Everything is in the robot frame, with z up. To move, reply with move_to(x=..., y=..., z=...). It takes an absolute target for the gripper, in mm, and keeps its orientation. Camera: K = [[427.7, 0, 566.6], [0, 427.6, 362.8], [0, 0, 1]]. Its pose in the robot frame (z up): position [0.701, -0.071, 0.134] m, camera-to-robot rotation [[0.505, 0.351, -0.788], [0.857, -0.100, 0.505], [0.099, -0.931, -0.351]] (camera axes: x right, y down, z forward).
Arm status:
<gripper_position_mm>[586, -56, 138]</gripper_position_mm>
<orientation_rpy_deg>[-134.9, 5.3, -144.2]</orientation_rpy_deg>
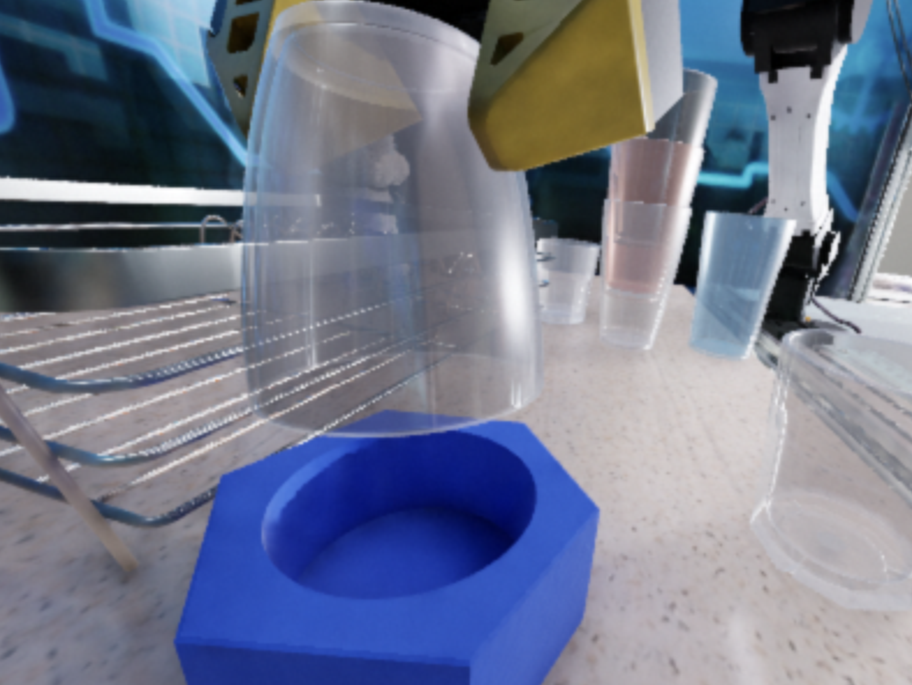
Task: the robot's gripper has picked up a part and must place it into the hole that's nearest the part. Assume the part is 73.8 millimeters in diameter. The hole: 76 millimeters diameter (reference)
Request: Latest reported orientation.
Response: [-134.9, 5.3, -144.2]
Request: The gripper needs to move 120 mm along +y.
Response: move_to(x=586, y=64, z=138)
